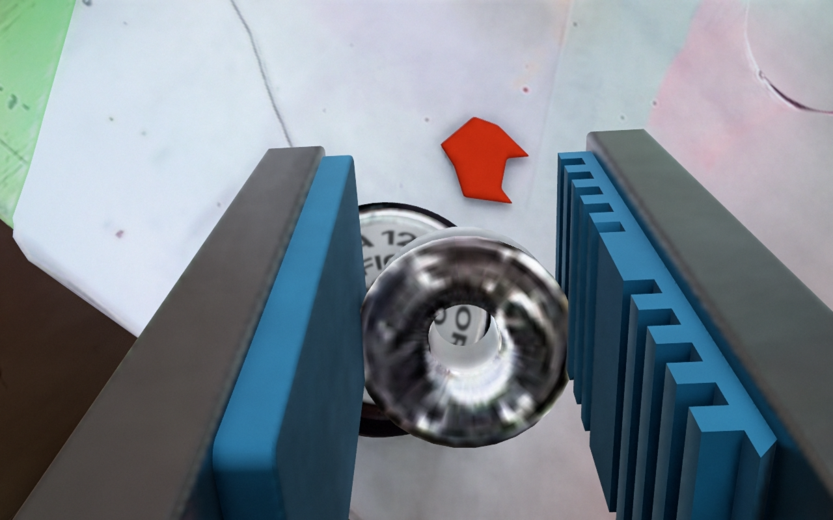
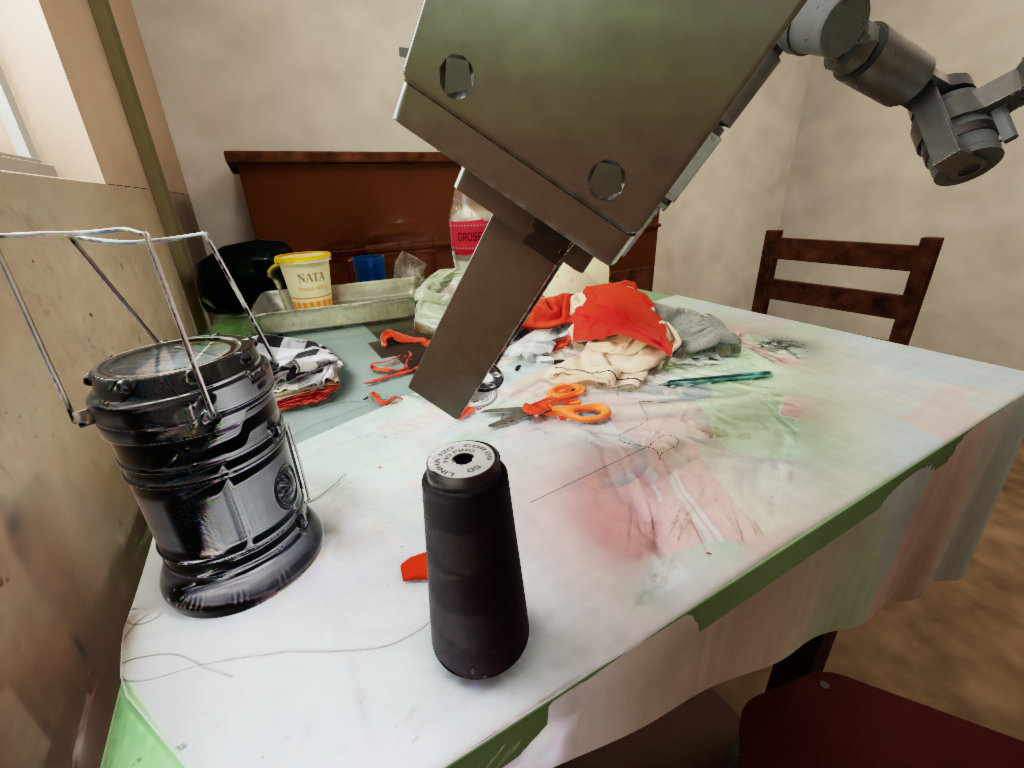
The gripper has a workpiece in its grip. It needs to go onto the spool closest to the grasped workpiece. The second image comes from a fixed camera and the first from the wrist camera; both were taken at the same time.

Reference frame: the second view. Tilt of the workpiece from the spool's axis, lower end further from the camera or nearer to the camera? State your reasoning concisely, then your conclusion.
Lower end at (472, 390)
10 mm back along its center line: (477, 371)
If it were straight, that would be at (470, 368)
The difference has a component of 2.2 px nearer to the camera
At about 0.9 px/mm, that's 2.2 / 0.9 = 2.4 mm
Its rear end leans asin(2.4 / 10) = 14° that way, so its lower end points further from the camera
Answer: Further
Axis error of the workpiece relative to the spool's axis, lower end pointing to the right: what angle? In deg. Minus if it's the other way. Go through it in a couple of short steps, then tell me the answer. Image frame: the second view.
Lower end at (472, 390)
10 mm back along its center line: (477, 371)
If it were straight, that would be at (470, 368)
The difference has a component of 6.5 px to the right
At about 2.48 px/mm, that's 6.5 / 2.48 = 2.6 mm
Its rear end leans asin(2.6 / 10) = 15° that way, so its lower end points to the left
Answer: -15
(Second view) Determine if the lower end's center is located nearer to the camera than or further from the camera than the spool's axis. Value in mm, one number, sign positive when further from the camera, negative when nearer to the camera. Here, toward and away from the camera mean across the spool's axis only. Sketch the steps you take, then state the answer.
Lower end at (472, 390), spool at (463, 459)
Gap along the axis ≈ 29.6 mm
Pushed straight on, it lands at (477, 451)
Its miss has a component of 6.1 px further from the camera
Scale that way ≈ 1.24 px/mm
Offset = 6.1 / 1.24 = 4.9 mm
Answer: +4.9
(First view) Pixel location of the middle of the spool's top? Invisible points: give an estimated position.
(388, 311)
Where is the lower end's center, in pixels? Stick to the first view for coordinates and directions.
(462, 318)
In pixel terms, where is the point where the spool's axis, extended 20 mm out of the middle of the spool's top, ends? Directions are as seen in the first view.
(393, 298)
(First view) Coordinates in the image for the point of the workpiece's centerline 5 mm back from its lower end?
(463, 331)
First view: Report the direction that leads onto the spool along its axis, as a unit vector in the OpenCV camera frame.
[-0.07, 0.15, 0.99]
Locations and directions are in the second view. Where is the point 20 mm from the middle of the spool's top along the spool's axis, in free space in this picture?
(459, 418)
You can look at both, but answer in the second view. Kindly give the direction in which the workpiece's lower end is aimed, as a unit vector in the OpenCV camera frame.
[-0.26, 0.78, 0.57]
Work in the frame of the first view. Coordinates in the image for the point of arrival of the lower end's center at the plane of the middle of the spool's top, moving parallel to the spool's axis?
(437, 333)
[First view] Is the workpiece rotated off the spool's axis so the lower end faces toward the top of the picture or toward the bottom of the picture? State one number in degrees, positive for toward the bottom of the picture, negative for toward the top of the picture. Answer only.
-20
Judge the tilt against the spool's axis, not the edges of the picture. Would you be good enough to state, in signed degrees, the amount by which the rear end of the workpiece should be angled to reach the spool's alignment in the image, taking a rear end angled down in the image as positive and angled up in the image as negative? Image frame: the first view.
-20°
